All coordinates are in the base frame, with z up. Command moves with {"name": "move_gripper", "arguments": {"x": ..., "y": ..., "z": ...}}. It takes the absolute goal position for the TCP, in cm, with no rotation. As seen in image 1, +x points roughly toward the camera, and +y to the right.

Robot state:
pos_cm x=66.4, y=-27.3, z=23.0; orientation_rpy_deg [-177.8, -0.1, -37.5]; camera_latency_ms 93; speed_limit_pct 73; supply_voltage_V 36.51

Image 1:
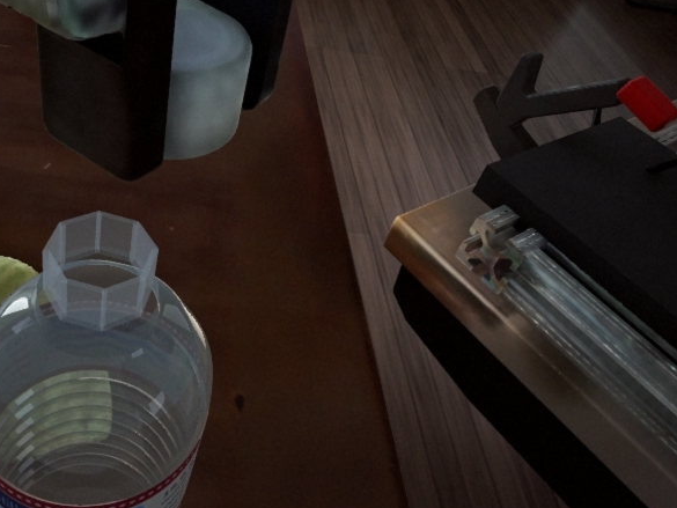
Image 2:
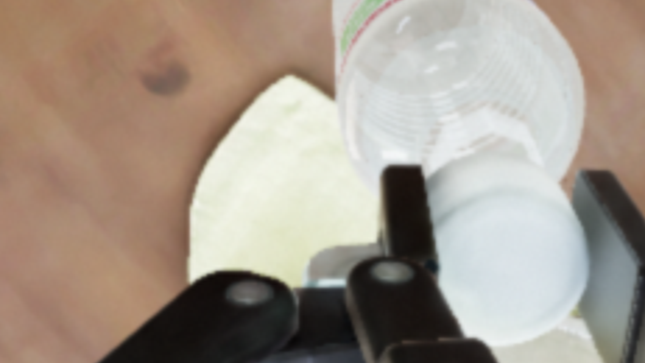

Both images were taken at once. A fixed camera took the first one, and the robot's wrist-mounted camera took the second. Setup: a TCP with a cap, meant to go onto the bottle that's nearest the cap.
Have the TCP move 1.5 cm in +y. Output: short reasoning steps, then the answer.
Now at x=66.4, y=-27.3, z=23.0
Move by x=0.0, y=1.5, z=0.0
x: 66.4 + 0.0 = 66.4
y: -27.3 + 1.5 = -25.8
z: 23.0 + 0.0 = 23.0
Final answer: {"name": "move_gripper", "arguments": {"x": 66.4, "y": -25.8, "z": 23.0}}
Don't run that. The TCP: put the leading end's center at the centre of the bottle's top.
{"name": "move_gripper", "arguments": {"x": 66.7, "y": -28.1, "z": 19.4}}
